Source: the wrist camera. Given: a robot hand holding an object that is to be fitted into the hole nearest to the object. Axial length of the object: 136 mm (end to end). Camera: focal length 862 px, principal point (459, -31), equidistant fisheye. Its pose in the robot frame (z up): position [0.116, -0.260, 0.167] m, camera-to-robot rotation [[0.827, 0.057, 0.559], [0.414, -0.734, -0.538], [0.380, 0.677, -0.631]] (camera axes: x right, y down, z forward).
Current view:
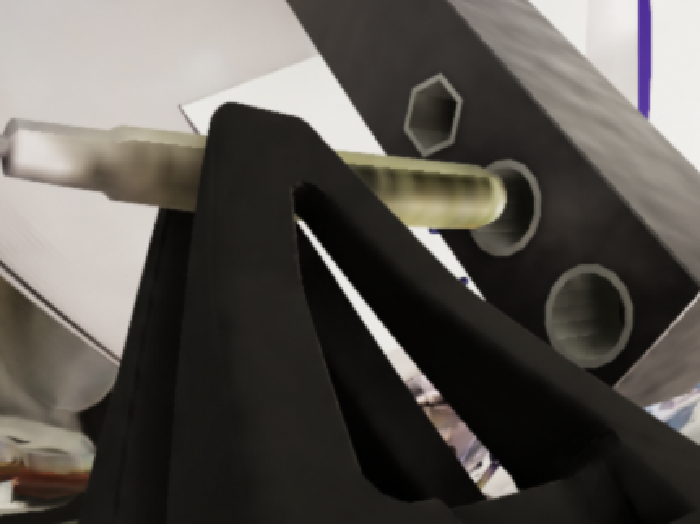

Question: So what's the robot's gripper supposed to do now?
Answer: Swing the object's back end 3° to the far side, pivoting on its leading end. Move the object 1.6 mm toward the bottom of the picture and 2.2 mm to the far side. Then slide it straight in.
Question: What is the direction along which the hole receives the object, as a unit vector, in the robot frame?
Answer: [0.97, -0.25, 0.00]
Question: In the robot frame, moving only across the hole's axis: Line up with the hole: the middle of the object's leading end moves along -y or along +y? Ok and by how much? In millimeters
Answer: -y, 2.6 mm
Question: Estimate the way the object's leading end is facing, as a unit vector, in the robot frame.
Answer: [0.96, -0.28, -0.04]
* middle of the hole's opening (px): (502, 207)
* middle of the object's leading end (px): (491, 198)
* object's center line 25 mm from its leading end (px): (390, 191)
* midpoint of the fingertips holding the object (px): (237, 139)
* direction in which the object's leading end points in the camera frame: [0.66, 0.24, 0.71]
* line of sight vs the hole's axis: 42°
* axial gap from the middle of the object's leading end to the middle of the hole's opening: 5.7 mm
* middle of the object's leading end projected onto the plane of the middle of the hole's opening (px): (512, 199)
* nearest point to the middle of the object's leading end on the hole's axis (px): (481, 206)
